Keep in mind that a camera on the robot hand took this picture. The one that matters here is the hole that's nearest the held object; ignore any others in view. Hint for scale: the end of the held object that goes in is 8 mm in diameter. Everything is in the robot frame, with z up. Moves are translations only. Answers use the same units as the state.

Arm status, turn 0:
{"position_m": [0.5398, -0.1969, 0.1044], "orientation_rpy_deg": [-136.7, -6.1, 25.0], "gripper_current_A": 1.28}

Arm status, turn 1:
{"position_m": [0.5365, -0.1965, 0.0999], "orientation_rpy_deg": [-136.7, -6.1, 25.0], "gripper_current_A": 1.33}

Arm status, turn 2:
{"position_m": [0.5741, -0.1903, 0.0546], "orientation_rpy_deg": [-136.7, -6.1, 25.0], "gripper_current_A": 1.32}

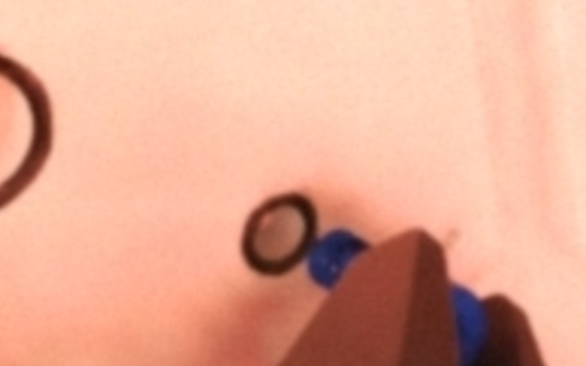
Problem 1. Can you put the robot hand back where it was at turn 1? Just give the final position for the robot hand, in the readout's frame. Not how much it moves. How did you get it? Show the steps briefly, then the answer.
Now at [0.5741, -0.1903, 0.0546]
Move by [-0.0376, -0.0062, 0.0453]
x: 0.5741 - 0.0376 = 0.5365
y: -0.1903 - 0.0062 = -0.1965
z: 0.0546 + 0.0453 = 0.0999
Answer: [0.5365, -0.1965, 0.0999]
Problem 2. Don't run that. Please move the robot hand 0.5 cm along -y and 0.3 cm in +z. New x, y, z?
[0.5741, -0.1953, 0.0576]
